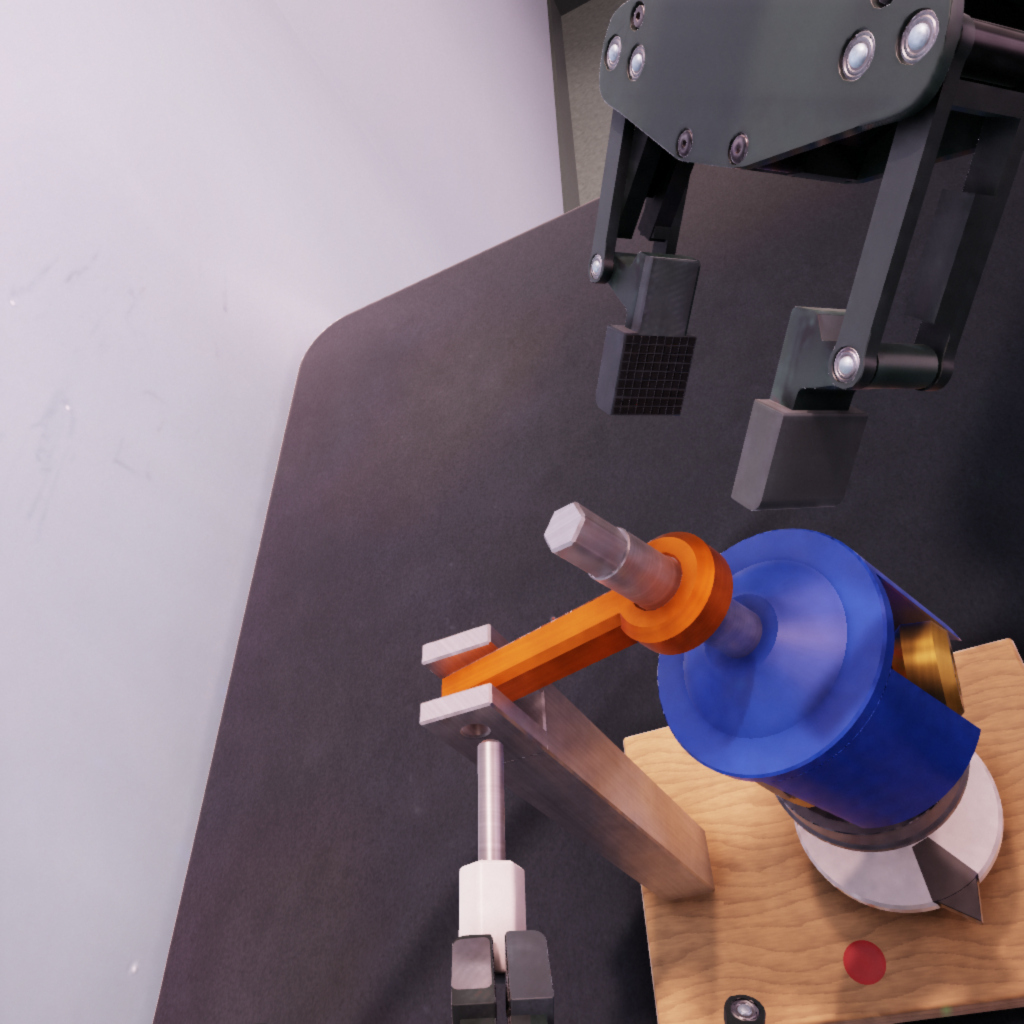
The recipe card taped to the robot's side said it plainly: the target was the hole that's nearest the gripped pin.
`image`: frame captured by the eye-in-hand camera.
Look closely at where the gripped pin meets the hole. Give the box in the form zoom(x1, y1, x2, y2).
zoom(370, 700, 570, 900)
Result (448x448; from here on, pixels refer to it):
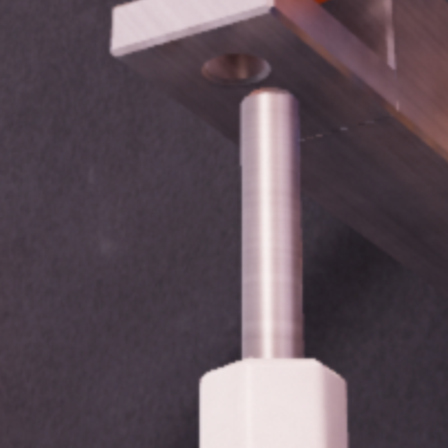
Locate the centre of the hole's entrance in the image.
[236, 68]
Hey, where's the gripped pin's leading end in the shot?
[269, 95]
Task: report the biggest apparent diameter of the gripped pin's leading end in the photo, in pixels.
57
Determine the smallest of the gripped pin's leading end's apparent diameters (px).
21
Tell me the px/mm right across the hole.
9.2
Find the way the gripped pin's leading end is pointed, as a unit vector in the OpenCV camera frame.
[-0.03, -0.82, 0.58]
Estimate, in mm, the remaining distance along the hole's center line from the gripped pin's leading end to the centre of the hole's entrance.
5.2 mm
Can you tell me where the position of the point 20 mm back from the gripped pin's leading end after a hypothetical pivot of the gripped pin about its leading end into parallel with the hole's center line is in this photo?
[272, 284]
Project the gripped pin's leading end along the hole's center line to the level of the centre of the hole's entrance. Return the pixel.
[269, 50]
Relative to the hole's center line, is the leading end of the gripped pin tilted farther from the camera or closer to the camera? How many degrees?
4° closer
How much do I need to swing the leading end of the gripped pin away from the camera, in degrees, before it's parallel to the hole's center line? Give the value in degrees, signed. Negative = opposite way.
4
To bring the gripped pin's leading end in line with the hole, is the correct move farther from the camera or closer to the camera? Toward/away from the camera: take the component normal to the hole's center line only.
Farther
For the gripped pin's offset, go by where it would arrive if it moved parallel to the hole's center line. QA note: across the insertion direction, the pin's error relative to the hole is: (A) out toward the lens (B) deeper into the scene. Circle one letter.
A
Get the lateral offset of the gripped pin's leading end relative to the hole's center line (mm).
5.5
